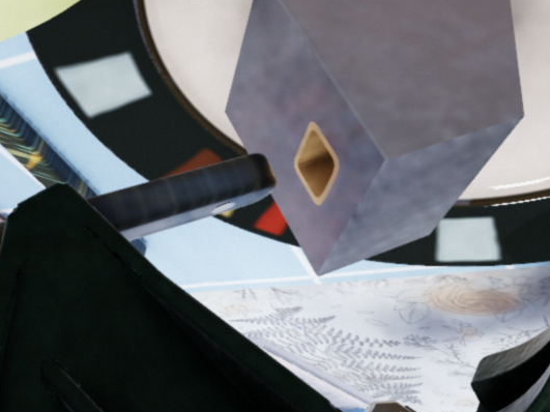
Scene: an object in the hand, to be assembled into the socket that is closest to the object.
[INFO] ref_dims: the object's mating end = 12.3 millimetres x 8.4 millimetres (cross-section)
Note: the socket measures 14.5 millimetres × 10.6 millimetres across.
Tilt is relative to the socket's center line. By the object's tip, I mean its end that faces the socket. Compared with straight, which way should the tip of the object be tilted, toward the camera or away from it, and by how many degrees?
Toward the camera, 3°

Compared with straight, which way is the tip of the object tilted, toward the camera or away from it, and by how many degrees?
Away from the camera, 3°

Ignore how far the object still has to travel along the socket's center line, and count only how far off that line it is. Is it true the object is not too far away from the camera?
No

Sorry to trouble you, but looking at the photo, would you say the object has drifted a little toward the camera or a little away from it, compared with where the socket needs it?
away

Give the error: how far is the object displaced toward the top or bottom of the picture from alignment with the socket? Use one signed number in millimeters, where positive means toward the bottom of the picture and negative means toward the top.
-1.1 mm

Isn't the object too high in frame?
Yes

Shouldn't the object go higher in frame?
No

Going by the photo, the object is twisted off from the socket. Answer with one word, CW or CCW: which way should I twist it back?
CCW

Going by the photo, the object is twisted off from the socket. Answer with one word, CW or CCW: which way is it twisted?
CW
